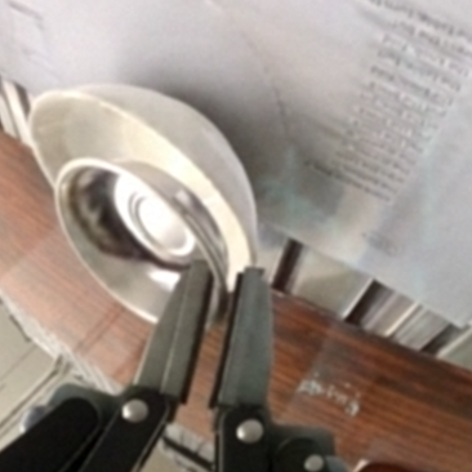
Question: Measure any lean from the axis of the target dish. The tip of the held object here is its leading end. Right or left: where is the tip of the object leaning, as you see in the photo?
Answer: right
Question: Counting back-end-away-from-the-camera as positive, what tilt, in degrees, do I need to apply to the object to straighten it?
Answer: 7 degrees
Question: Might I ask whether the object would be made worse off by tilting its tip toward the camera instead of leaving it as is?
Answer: No
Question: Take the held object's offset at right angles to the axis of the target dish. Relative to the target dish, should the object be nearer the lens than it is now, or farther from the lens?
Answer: Farther
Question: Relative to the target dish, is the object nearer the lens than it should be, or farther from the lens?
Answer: Nearer
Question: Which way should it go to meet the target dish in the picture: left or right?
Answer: Left
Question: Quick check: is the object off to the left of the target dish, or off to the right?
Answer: It's off to the right.
